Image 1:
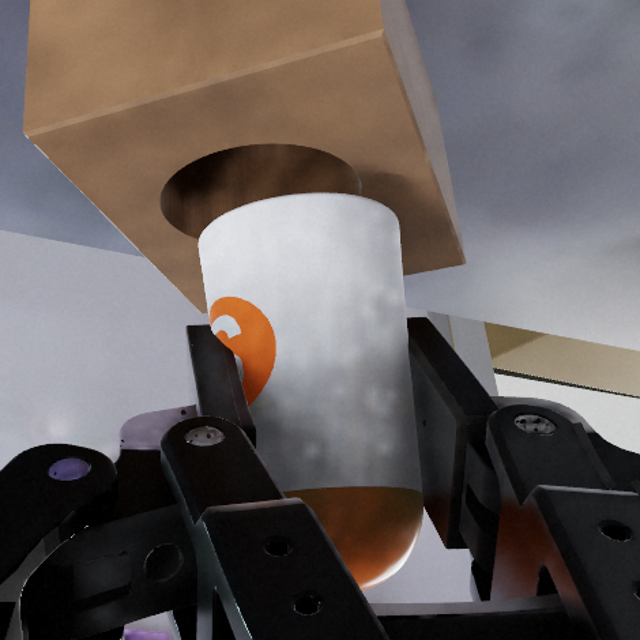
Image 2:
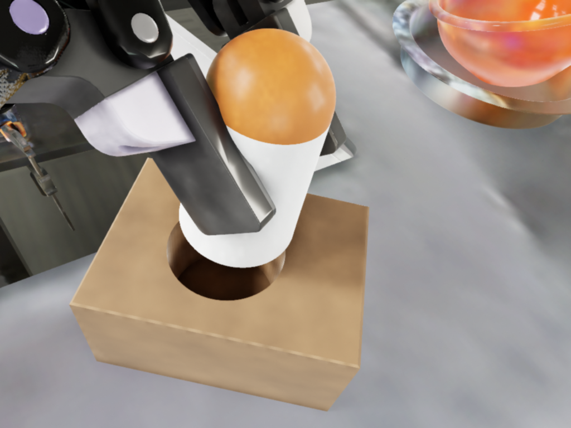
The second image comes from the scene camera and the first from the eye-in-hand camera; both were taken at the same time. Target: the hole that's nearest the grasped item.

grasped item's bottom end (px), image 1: (296, 234)
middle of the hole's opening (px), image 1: (259, 199)
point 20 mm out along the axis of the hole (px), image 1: (267, 300)
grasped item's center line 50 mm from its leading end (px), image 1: (329, 526)
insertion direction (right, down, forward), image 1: [0.00, -0.89, 0.46]
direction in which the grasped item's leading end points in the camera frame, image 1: [-0.03, -0.92, 0.38]
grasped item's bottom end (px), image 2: (237, 218)
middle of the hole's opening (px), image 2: (227, 247)
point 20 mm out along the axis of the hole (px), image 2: (230, 206)
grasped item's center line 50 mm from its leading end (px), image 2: (274, 83)
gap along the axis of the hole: 7.8 mm
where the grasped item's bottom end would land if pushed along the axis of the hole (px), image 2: (236, 233)
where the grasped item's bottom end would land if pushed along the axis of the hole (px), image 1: (293, 196)
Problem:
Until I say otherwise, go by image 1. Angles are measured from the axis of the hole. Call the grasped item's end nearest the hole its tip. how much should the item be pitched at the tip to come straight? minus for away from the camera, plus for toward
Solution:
-5.6°
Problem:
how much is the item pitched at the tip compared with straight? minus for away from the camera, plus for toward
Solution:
+5.6°
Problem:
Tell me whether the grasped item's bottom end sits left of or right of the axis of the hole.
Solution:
right
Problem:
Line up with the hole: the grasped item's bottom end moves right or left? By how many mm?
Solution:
left, 6.0 mm
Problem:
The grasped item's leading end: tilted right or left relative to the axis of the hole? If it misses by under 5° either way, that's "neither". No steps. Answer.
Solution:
neither
